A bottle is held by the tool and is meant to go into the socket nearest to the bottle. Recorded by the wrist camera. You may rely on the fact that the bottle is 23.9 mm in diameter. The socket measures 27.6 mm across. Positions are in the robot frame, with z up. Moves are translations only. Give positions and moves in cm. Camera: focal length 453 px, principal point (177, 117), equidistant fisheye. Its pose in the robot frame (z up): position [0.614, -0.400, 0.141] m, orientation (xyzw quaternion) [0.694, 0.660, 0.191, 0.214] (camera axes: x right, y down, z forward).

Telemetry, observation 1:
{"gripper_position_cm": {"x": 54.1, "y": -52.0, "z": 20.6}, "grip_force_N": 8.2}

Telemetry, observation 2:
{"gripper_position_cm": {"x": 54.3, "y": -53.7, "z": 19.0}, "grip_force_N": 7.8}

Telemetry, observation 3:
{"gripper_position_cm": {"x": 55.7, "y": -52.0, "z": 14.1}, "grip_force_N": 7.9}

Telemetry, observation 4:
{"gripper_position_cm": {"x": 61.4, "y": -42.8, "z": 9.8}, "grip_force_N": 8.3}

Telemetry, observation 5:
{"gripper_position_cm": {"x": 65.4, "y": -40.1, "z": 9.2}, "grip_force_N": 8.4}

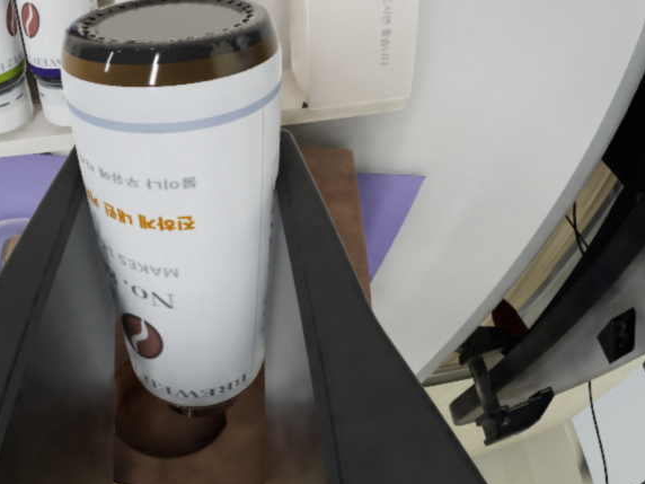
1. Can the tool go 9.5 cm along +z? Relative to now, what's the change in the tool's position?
{"x": 0.0, "y": 0.0, "z": 9.5}
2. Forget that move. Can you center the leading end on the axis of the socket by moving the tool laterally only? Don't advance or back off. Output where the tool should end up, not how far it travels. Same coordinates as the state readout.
{"x": 65.4, "y": -40.8, "z": 9.2}
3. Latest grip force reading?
8.4 N
